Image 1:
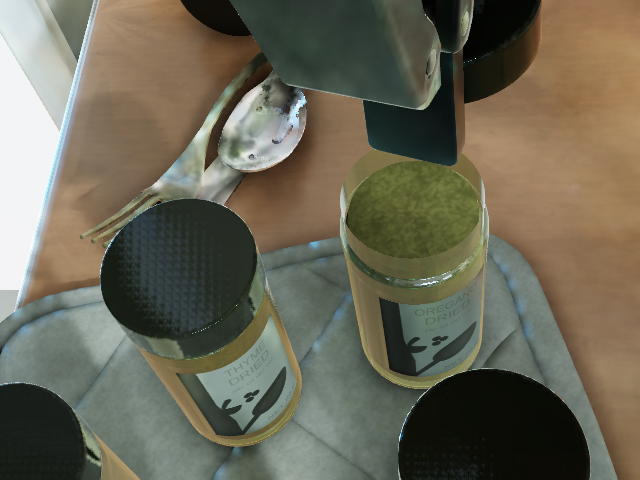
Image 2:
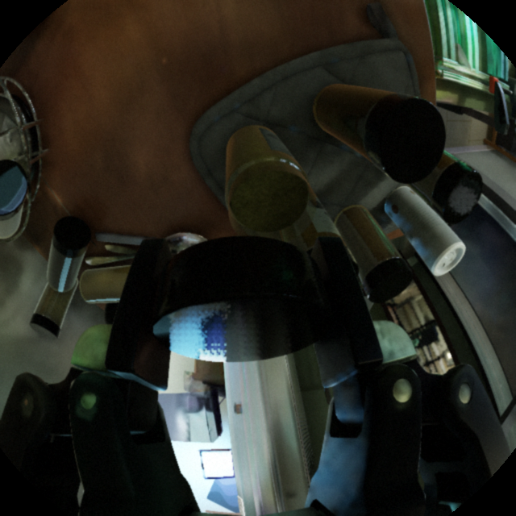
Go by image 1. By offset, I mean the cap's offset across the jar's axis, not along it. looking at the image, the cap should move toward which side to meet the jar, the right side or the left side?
the left side
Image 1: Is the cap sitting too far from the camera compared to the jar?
Yes
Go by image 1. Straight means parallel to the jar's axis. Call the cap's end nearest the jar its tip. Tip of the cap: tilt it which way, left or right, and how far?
4° to the left
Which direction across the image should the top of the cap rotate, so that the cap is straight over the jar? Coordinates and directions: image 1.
Right
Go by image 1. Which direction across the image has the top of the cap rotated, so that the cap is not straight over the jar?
Left
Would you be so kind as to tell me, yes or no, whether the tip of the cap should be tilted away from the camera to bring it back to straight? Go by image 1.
Yes
